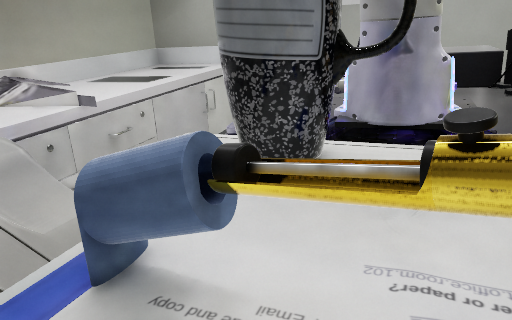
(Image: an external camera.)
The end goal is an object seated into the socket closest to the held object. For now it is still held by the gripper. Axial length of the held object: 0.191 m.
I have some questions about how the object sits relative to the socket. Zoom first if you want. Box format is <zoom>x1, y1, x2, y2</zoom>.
<zoom>170, 0, 400, 230</zoom>
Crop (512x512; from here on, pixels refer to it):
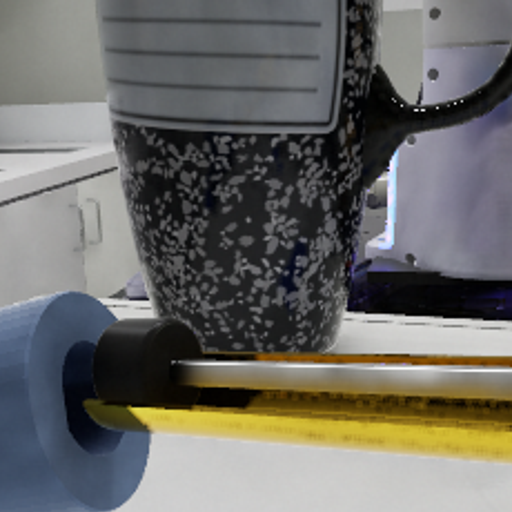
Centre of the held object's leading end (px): (119, 375)
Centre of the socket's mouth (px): (95, 399)
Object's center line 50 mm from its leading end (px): (425, 387)
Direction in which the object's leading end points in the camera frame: [-0.79, -0.01, 0.61]
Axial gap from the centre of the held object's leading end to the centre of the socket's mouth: 6.2 mm
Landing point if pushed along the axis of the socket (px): (86, 382)
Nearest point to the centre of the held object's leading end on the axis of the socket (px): (128, 392)
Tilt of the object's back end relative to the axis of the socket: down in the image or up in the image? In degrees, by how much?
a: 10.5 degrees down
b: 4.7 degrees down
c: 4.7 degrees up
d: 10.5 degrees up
a
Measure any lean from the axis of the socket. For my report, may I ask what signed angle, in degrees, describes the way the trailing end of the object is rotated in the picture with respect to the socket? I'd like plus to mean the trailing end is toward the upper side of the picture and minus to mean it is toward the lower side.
-10.5°
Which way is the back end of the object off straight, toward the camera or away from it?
Toward the camera, by 12.7°.
